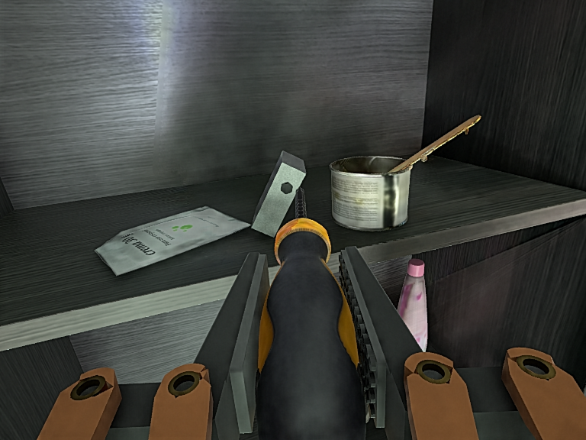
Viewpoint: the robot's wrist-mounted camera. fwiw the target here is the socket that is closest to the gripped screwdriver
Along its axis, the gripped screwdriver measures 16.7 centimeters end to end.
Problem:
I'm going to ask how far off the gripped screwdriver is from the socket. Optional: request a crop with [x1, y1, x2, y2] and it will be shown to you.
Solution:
[260, 120, 360, 220]
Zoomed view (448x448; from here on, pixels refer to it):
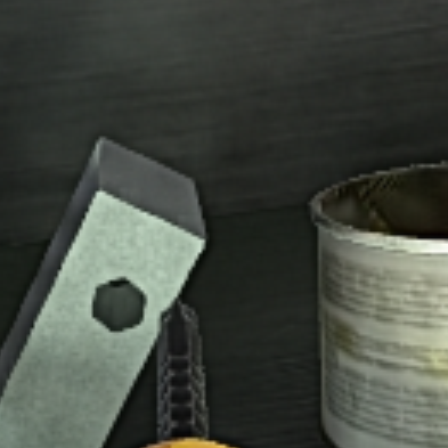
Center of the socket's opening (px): [118, 305]
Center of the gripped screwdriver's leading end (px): [176, 303]
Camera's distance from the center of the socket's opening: 24.4 cm
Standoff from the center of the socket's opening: 27 mm
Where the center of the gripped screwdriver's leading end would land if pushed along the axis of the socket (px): [170, 258]
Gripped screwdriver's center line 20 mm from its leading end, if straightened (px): [182, 345]
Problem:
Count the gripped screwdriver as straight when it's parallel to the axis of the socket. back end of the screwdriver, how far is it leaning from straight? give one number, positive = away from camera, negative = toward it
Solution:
+4.7°
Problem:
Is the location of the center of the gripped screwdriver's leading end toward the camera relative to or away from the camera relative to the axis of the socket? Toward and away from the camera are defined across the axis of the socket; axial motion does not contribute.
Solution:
Toward
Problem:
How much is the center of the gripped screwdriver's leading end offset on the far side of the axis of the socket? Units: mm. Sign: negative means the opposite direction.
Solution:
-8
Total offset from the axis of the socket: 12 mm
